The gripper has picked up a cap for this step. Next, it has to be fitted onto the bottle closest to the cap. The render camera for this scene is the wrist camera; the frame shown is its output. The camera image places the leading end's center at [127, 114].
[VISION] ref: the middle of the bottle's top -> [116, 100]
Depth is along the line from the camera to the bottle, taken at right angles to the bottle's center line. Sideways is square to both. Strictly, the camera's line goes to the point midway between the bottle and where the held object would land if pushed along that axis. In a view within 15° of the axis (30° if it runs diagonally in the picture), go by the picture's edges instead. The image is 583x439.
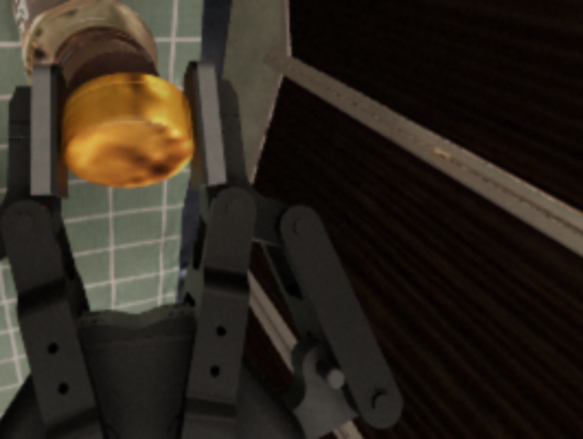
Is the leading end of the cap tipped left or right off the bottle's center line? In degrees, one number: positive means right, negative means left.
+22

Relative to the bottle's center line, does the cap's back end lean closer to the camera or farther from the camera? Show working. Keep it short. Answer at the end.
Leading end at [127, 114]
10 mm back along its center line: [128, 141]
If it were straight, that would be at [135, 128]
The difference has a component of 9.8 px farther from the camera
At about 2.86 px/mm, that's 9.8 / 2.86 = 3.4 mm
Its back end leans asin(3.4 / 10) = 20° that way, so its leading end points closer to the camera
Answer: farther
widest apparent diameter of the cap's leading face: 126 px
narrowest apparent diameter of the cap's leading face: 76 px
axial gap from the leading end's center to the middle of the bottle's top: 12.7 mm
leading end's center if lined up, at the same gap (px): [125, 116]
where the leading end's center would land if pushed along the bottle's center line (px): [118, 99]
